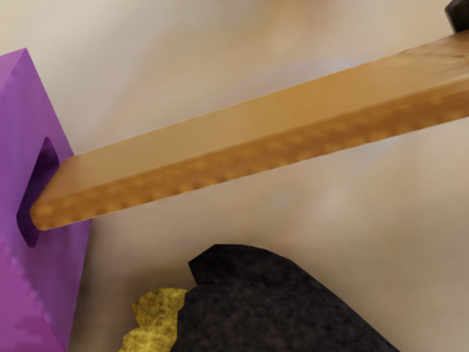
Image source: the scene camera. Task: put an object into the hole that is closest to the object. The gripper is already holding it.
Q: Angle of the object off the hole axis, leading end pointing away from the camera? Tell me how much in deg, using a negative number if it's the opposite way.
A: 1.6
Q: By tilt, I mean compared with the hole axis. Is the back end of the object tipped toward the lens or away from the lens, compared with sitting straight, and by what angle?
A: Toward the lens, 1.6°
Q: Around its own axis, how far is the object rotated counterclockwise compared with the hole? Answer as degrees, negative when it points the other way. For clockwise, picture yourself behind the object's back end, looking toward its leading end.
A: -13.9
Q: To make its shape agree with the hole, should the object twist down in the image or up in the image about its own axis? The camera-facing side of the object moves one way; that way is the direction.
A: Down
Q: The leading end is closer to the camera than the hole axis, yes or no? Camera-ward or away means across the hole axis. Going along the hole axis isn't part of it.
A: No
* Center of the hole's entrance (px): (40, 187)
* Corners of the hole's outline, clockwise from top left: (46, 132), (60, 162), (32, 254), (14, 220)
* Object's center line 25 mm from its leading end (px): (117, 172)
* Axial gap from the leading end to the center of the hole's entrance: 2.2 mm
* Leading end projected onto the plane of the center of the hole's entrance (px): (43, 194)
